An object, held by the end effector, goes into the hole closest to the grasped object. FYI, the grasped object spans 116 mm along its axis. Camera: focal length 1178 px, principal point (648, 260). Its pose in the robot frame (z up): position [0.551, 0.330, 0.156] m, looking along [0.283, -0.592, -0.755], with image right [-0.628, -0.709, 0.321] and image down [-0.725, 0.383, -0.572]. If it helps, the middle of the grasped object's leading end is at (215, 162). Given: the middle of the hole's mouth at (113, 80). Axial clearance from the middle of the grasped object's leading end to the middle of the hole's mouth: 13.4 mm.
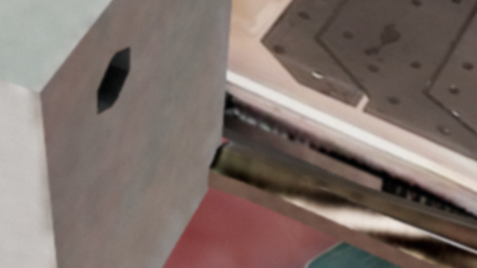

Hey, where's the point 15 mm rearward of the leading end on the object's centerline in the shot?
(351, 209)

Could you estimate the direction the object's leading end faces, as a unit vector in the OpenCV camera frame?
[-0.93, -0.33, -0.15]

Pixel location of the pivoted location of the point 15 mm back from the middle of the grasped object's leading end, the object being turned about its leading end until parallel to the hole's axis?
(350, 210)

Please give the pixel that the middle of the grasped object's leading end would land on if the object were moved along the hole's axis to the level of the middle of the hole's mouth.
(91, 118)

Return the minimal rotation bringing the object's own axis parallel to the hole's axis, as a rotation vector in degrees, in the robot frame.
[0, 0, -1]

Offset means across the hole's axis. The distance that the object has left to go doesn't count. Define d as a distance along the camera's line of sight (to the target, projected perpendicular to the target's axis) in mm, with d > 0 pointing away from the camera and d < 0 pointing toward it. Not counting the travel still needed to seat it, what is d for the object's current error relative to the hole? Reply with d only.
-2

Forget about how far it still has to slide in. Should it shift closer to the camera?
No

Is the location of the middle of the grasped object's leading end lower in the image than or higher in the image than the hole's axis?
lower

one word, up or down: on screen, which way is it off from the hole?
down

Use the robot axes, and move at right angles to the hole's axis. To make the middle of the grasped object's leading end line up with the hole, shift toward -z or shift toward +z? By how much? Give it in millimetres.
1 mm +z

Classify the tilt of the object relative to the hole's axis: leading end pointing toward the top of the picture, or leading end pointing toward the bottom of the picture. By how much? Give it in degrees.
0.5° down

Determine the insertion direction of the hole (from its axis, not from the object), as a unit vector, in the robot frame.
[0.79, 0.61, 0.00]

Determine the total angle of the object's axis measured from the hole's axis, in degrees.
1.0
